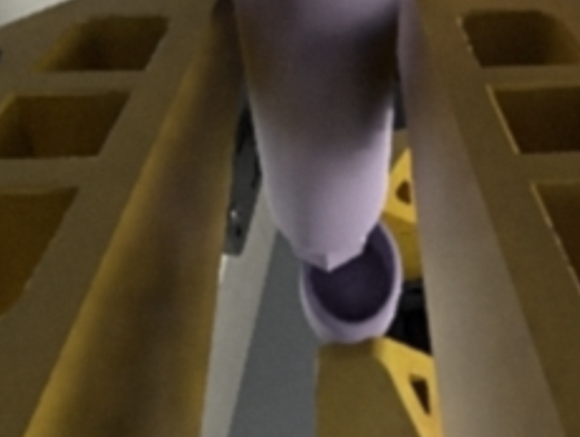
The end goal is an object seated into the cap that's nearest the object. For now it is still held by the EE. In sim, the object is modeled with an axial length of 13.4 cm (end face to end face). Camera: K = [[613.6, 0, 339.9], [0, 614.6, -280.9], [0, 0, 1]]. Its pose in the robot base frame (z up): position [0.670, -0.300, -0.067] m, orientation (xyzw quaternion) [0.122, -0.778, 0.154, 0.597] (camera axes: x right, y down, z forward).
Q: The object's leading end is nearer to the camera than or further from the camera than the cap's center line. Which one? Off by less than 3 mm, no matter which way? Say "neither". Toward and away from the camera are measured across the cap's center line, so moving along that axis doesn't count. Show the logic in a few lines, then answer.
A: Leading end at (328, 212), cap at (351, 264)
Gap along the axis ≈ 27.9 mm
Pushed straight in, it lands at (323, 269)
Its miss has a component of 10.2 px nearer to the camera
Scale that way ≈ 6.02 px/mm
Offset = 10.2 / 6.02 = 1.7 mm
Answer: neither
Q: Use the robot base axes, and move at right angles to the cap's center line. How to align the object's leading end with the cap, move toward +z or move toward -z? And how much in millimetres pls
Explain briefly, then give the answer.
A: Move to the right ≈ 5.8 mm, along [-0.21, 0.13, 0.97]
Move further from the camera ≈ 1.7 mm, along [-0.60, -0.80, -0.03]
z: 5.8 × 0.97 + 1.7 × -0.03 = 5.6 mm
Answer: +z, 5.6 mm
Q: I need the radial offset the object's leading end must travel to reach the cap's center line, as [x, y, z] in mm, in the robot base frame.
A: [-2.3, -0.6, 5.6]
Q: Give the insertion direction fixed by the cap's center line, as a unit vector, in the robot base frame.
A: [-0.77, 0.58, -0.25]
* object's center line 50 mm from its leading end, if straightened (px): (339, 64)
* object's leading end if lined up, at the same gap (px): (359, 207)
